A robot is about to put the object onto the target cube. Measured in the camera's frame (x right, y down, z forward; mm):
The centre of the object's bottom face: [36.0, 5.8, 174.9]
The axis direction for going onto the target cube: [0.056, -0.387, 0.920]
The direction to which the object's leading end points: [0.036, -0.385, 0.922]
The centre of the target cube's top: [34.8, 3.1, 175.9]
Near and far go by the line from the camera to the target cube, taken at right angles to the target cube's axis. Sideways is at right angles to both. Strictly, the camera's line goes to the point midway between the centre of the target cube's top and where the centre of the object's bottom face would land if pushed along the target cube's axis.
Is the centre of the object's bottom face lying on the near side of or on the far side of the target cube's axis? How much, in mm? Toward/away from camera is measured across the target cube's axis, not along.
2.5 mm to the far side
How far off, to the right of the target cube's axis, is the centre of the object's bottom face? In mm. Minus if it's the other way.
0.5
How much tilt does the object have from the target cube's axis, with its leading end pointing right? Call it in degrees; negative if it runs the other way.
-1.1
